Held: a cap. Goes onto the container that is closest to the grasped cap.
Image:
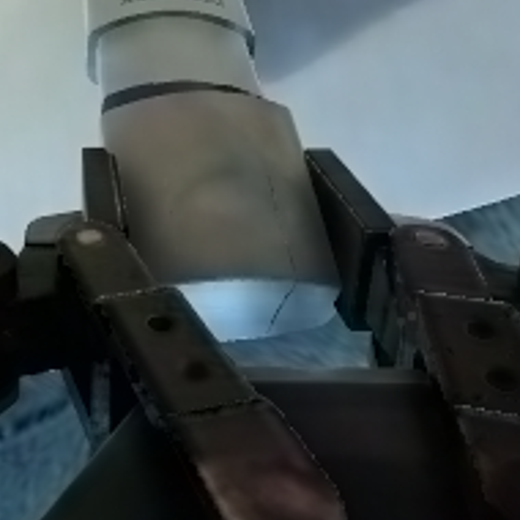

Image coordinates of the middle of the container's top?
[181, 122]
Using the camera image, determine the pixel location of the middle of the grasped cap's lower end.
[191, 131]
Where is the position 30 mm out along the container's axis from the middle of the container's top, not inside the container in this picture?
[198, 213]
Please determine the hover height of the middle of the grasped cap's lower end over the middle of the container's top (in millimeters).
4
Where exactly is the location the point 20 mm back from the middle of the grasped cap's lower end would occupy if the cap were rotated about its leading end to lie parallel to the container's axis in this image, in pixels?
[203, 192]
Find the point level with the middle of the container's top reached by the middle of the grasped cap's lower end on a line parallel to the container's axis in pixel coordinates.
[189, 120]
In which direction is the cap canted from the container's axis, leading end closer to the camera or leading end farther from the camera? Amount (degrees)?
11° closer
